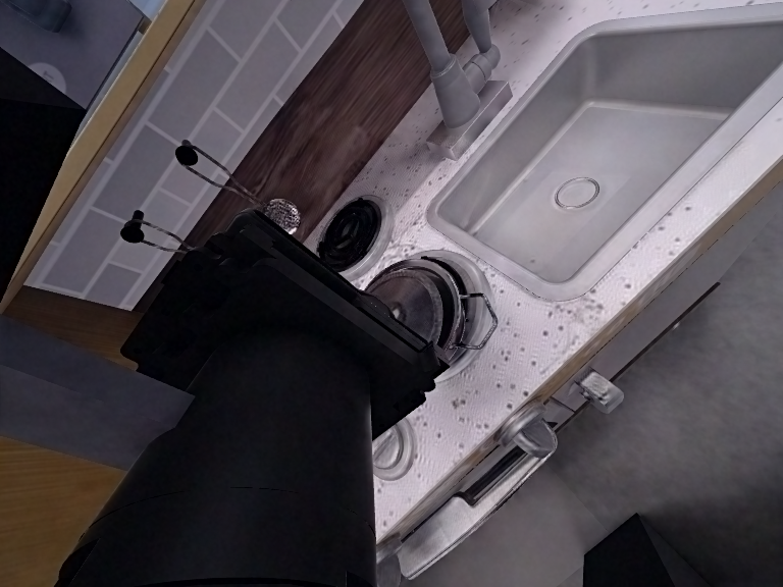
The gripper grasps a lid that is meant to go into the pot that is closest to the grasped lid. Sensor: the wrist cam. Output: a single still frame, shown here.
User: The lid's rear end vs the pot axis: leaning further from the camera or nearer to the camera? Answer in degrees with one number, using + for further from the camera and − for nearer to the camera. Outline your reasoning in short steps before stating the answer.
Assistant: Leading end at (389, 324)
10 mm back along its center line: (380, 320)
If it were straight, that would be at (381, 320)
The difference has a component of 0.9 px further from the camera
At about 1.0 px/mm, that's 0.9 / 1.0 = 0.9 mm
Its rear end leans asin(0.9 / 10) = 5° that way, so its leading end points nearer to the camera
Final answer: 5
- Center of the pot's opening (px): (399, 314)
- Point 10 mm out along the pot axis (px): (392, 311)
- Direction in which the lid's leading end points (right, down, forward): [0.62, 0.38, 0.69]
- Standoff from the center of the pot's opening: 6.4 mm
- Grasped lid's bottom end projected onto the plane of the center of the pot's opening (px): (393, 326)
